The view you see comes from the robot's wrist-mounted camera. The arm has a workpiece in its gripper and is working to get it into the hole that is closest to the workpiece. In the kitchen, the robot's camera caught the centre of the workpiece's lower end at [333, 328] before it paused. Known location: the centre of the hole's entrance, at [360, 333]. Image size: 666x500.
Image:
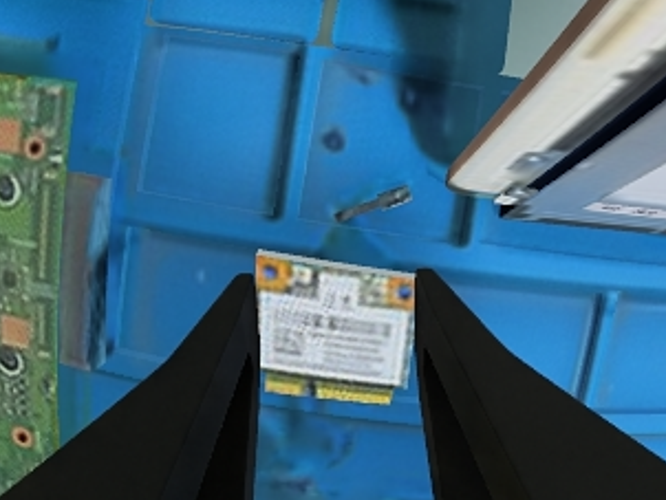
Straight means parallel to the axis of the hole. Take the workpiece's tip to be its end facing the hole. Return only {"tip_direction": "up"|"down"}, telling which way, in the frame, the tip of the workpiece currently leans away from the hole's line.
{"tip_direction": "up"}

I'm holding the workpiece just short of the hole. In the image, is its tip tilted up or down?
Up

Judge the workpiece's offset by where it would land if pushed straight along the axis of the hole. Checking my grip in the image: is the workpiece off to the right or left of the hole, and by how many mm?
Left, 6 mm

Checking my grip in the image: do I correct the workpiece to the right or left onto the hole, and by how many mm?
Right, 6 mm

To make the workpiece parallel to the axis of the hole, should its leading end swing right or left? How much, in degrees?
0.4 degrees right

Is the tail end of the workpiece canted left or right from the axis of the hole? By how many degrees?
0.4 degrees right

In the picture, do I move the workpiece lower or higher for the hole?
Move it lower in the picture.
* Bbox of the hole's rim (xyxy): [113, 225, 603, 414]
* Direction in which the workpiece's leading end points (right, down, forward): [-0.02, -0.13, 0.99]
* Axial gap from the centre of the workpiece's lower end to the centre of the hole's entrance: 11 mm
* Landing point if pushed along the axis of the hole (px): [333, 314]
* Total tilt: 10.1 degrees
